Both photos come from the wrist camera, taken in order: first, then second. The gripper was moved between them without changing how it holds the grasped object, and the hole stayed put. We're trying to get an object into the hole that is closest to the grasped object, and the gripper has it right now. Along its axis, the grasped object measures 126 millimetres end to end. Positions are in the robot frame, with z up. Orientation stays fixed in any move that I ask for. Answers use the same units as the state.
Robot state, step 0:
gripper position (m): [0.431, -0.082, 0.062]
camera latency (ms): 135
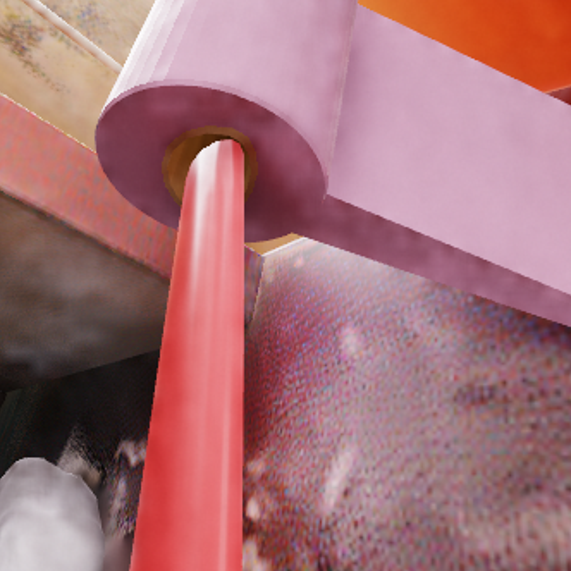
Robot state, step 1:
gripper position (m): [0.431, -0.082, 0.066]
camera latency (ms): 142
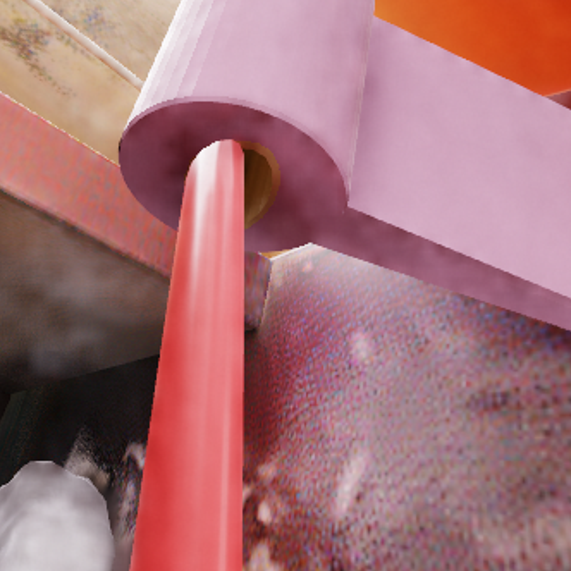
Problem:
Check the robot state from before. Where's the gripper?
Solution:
[0.431, -0.082, 0.066]
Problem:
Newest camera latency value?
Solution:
142 ms
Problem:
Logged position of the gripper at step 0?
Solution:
[0.431, -0.082, 0.062]
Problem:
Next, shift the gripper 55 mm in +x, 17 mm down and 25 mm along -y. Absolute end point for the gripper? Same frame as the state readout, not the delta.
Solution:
[0.486, -0.107, 0.049]
